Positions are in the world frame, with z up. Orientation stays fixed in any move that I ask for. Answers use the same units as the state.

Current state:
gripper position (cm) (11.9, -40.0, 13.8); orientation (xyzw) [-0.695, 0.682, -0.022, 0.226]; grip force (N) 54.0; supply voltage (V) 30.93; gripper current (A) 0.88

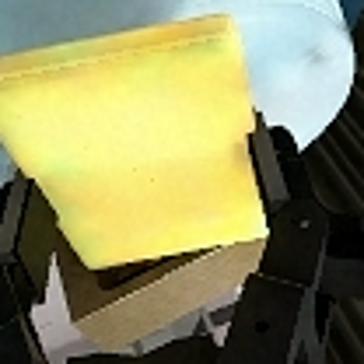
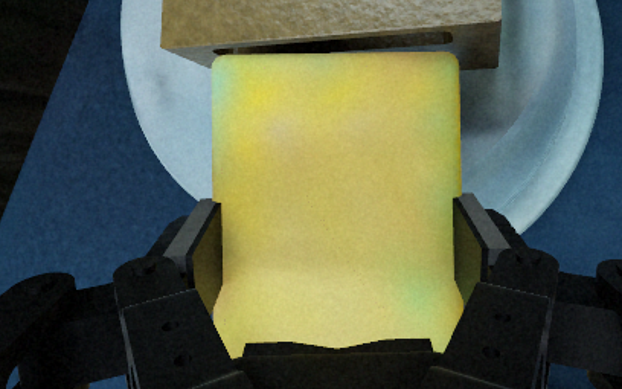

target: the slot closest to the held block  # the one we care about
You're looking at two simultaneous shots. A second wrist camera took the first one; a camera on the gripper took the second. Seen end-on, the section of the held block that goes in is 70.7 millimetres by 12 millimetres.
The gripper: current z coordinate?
13.8 cm
